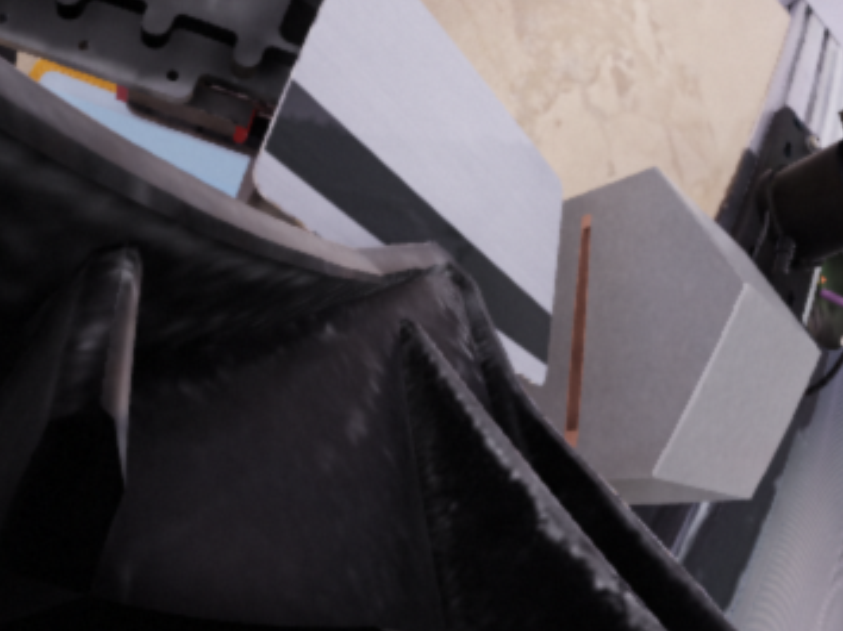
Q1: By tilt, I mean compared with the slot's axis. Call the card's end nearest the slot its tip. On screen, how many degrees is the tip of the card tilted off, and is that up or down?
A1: 8°, down
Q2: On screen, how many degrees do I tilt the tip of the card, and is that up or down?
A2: 8°, up
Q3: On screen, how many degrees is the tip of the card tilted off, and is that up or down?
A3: 8°, down
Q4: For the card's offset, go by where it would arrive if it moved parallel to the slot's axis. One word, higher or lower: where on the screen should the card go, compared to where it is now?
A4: lower
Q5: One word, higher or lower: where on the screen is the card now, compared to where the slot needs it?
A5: higher
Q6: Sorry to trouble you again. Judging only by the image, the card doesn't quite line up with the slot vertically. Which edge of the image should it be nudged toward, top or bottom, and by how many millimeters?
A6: Bottom, 6.4 mm
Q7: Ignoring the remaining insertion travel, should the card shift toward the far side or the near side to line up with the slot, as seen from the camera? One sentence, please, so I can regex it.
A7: It should shift toward the far side.
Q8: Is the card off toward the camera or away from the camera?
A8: toward the camera
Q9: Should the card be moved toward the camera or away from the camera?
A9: away from the camera
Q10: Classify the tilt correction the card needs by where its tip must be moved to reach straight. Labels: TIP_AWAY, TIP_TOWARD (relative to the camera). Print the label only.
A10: TIP_TOWARD
